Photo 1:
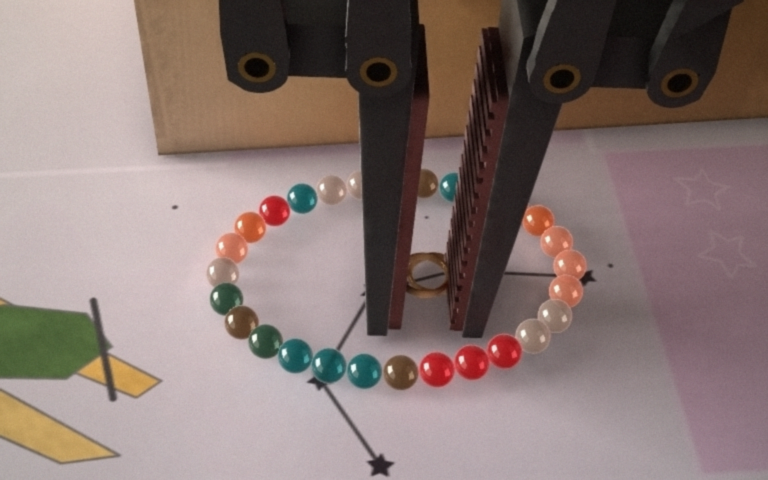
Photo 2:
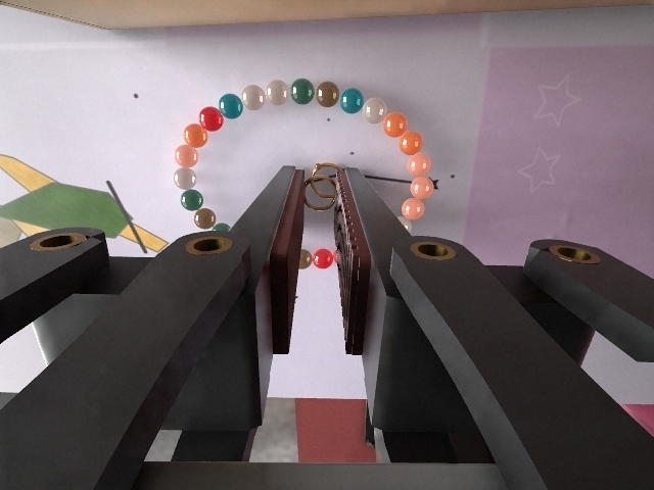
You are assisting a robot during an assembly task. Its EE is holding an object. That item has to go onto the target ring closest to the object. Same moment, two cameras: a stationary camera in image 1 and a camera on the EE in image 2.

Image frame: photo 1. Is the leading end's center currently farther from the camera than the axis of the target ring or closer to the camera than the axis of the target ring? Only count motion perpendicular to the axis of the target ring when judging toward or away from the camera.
Closer

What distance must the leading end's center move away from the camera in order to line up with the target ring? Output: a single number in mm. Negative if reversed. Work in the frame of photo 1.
3.8

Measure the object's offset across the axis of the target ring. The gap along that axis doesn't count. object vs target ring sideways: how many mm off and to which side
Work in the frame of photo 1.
1.7 mm, left

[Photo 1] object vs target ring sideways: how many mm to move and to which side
1.7 mm, right
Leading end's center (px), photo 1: (424,277)
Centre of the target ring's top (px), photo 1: (432,269)
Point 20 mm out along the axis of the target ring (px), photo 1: (435,212)
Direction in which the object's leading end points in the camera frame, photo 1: [-0.06, 0.66, 0.75]
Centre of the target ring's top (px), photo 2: (327,180)
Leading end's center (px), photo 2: (320,191)
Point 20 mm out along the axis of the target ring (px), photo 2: (324,195)
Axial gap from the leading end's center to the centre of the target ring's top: 1.6 mm
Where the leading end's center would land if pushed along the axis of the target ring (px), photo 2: (321,190)
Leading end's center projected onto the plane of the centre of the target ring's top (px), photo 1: (424,281)

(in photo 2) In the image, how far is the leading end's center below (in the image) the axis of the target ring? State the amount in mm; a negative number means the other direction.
3.6
